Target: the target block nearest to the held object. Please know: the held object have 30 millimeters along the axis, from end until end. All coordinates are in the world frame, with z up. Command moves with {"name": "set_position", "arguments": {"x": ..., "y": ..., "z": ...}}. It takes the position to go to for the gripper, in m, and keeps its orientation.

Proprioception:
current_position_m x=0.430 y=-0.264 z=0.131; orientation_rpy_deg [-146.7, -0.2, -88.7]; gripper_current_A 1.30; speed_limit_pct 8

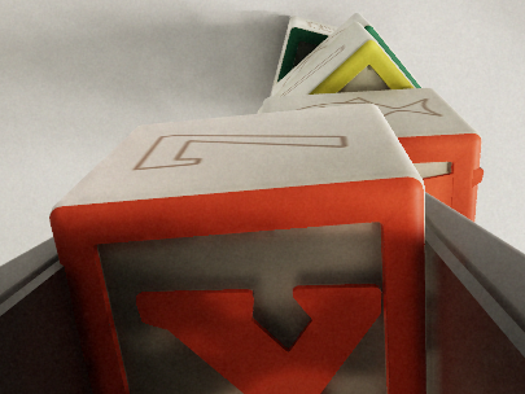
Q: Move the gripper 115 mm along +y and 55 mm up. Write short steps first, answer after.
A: Now at x=0.430 y=-0.264 z=0.131
Move by x=0.000 y=0.115 z=0.055
x: 0.430 + 0.000 = 0.430
y: -0.264 + 0.115 = -0.149
z: 0.131 + 0.055 = 0.186
=> {"name": "set_position", "arguments": {"x": 0.430, "y": -0.149, "z": 0.186}}
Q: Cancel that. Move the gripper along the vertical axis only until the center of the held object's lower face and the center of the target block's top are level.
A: {"name": "set_position", "arguments": {"x": 0.430, "y": -0.264, "z": 0.125}}
